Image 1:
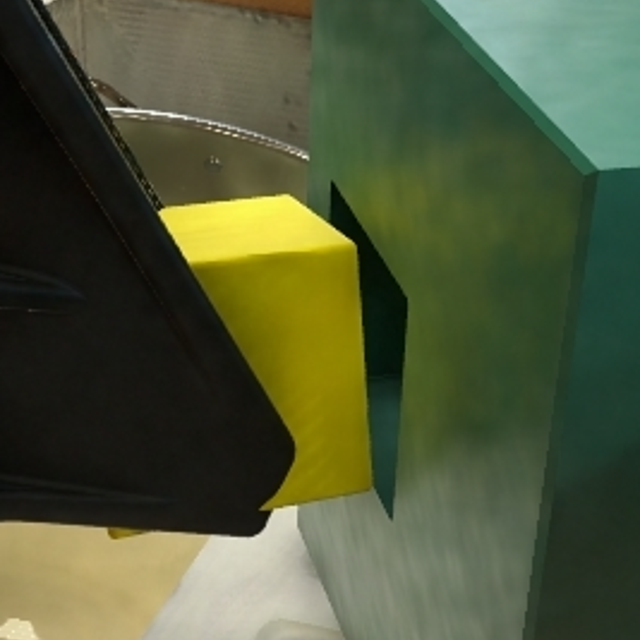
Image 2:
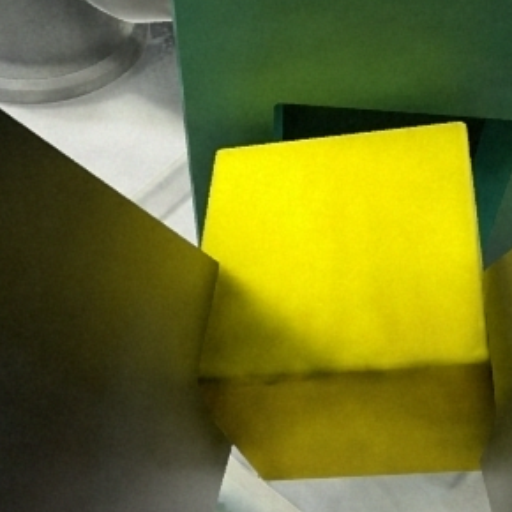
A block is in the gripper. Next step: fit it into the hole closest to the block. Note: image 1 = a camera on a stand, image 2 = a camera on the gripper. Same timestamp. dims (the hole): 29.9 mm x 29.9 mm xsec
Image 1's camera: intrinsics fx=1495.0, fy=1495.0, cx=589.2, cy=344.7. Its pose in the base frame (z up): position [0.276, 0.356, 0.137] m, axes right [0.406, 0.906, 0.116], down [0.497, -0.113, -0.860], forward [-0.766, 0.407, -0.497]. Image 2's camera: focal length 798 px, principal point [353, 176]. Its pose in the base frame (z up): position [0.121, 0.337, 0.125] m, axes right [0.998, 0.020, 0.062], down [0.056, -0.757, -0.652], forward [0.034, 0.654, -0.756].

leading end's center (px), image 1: [331, 335]
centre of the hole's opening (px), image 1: [361, 347]
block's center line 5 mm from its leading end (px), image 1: [289, 341]
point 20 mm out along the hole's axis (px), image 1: [189, 367]
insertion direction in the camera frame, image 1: [0.91, -0.11, 0.41]
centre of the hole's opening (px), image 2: [388, 193]
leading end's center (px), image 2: [360, 208]
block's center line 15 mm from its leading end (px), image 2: [359, 312]
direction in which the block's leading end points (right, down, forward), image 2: [0.01, -0.78, 0.63]
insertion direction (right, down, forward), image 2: [0.02, -0.76, 0.65]
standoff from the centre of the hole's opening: 3 mm
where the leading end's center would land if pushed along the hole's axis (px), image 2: [360, 192]
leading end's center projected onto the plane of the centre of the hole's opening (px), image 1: [352, 333]
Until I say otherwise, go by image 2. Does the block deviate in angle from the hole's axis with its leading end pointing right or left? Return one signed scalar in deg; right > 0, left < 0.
0
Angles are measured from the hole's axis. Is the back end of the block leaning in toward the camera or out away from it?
away
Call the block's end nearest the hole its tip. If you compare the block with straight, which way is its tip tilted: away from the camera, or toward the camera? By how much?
Toward the camera, 2 degrees
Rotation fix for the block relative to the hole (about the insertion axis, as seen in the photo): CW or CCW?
CW
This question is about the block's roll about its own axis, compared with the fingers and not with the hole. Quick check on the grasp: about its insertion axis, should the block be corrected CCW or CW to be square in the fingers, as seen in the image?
CW
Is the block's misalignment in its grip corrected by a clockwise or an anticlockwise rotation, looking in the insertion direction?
Clockwise
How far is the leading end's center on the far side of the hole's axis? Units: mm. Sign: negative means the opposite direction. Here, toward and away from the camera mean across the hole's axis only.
0
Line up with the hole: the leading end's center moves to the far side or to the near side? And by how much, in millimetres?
0 mm
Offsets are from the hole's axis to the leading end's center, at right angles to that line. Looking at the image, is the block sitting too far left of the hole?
Yes
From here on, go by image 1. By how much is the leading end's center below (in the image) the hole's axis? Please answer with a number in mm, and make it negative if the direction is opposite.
-2
